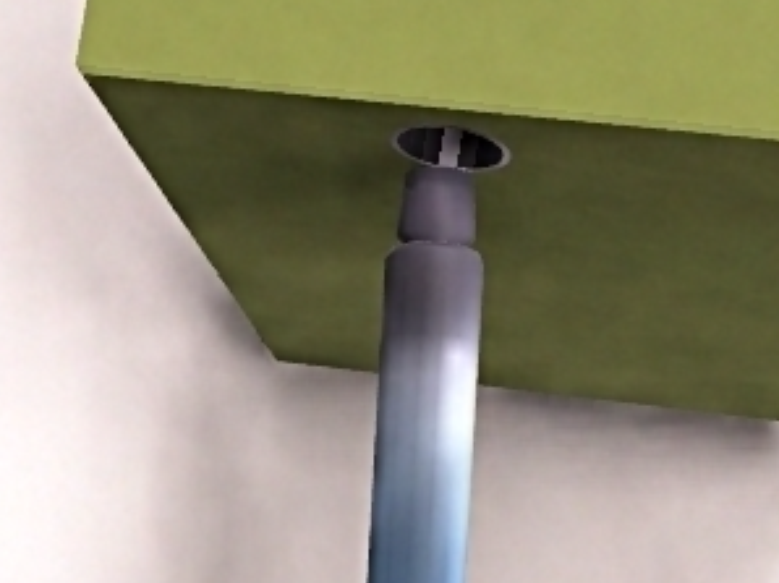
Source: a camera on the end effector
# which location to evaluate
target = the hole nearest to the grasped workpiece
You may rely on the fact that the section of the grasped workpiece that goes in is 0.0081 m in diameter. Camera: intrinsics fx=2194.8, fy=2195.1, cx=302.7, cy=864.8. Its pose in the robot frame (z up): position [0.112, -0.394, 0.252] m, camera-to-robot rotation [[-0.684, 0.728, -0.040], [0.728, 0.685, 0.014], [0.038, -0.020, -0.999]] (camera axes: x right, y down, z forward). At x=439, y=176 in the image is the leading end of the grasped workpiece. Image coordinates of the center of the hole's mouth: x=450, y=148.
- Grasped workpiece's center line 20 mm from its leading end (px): x=425, y=422
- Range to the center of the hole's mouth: 18.9 cm
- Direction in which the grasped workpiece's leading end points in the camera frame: [0.06, -1.00, -0.03]
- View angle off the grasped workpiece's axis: 74.2°
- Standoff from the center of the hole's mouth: 2.3 mm
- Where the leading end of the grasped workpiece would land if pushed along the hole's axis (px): x=443, y=148
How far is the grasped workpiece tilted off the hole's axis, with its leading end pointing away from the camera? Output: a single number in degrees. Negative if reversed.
-3.3
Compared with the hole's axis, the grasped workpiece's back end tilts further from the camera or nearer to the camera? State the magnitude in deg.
3.3° further
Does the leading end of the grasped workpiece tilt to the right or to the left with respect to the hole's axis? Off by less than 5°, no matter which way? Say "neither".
Left
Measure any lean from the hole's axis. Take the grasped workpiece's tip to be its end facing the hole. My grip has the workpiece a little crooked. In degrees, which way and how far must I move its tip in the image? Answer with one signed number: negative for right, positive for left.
-6.3°
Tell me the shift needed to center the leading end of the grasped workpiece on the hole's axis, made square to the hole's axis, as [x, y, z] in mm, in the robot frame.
[-0.3, 0.4, 0.3]
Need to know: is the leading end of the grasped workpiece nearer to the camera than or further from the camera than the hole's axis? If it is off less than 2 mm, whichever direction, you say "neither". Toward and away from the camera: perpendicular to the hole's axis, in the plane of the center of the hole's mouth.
neither
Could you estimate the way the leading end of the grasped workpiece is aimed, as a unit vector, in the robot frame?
[-0.76, -0.64, 0.05]
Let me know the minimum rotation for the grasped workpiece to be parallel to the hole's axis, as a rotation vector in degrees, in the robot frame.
[2, -2, -6]
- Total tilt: 7.1°
